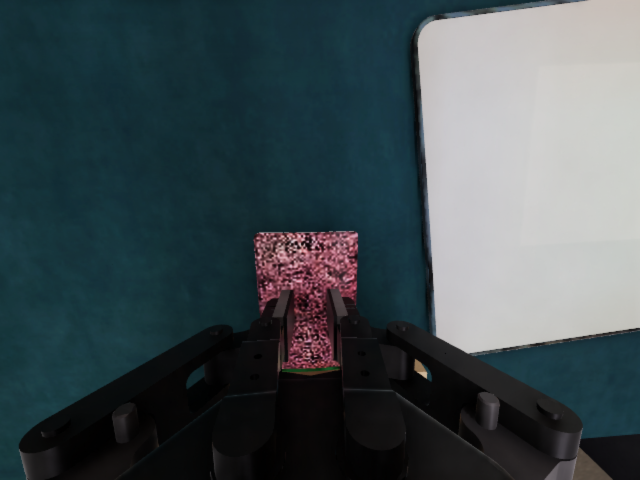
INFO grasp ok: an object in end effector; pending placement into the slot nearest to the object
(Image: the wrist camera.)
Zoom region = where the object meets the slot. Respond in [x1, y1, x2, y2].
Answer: [220, 220, 420, 420]
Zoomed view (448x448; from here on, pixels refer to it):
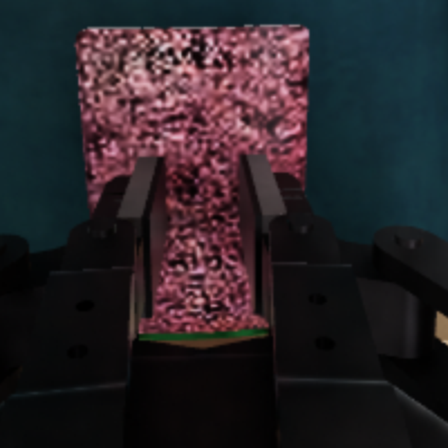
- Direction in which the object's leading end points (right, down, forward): [0.01, 0.96, 0.27]
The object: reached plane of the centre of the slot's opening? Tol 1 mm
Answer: Yes
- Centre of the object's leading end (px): (200, 329)
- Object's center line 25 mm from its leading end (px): (198, 252)
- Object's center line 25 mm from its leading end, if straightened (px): (198, 248)
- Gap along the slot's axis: 0.7 mm
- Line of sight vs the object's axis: 49 deg
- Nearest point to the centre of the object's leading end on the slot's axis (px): (198, 331)
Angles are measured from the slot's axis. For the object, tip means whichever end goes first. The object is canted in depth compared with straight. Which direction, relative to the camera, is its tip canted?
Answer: Away from the camera
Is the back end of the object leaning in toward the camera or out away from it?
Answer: toward
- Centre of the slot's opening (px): (198, 333)
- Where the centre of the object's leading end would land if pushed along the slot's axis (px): (200, 332)
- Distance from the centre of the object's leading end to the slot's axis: 0.9 mm
